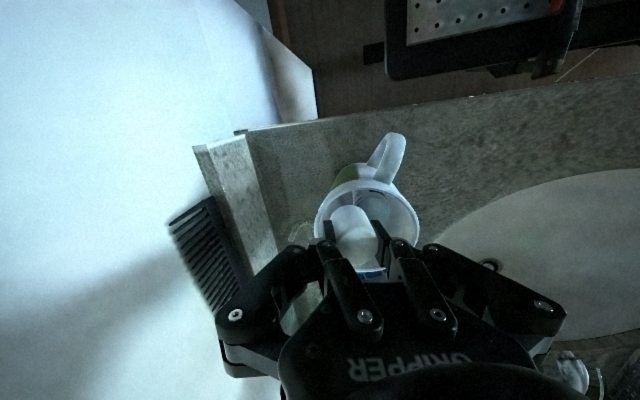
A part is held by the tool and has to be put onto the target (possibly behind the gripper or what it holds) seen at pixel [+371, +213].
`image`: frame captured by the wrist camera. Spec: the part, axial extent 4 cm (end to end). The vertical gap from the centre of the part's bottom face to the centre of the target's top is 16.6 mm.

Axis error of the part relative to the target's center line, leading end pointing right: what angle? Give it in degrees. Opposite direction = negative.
-10

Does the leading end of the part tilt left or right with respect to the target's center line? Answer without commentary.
Left

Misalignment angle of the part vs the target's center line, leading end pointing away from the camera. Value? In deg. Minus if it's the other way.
2
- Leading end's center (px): (347, 222)
